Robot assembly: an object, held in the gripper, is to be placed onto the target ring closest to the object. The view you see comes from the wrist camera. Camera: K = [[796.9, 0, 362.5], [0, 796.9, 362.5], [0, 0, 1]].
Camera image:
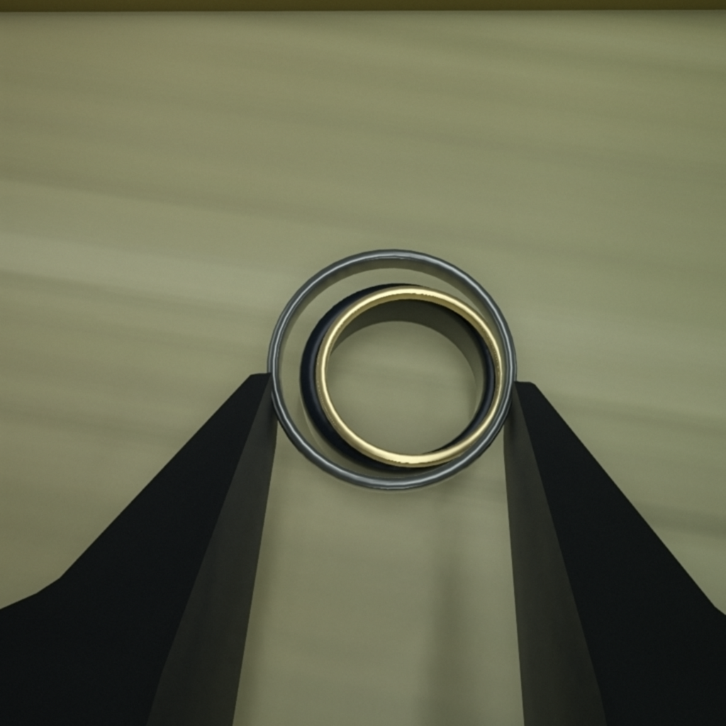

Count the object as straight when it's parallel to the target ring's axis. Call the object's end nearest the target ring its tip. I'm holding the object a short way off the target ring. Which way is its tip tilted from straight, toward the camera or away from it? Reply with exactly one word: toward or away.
away
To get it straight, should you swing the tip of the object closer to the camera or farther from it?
closer
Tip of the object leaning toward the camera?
No
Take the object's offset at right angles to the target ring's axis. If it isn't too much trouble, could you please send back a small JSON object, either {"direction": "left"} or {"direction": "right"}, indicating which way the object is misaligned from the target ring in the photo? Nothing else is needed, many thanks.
{"direction": "left"}
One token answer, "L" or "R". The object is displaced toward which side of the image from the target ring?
L
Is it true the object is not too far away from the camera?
Yes
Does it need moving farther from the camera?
Yes.
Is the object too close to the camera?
Yes.
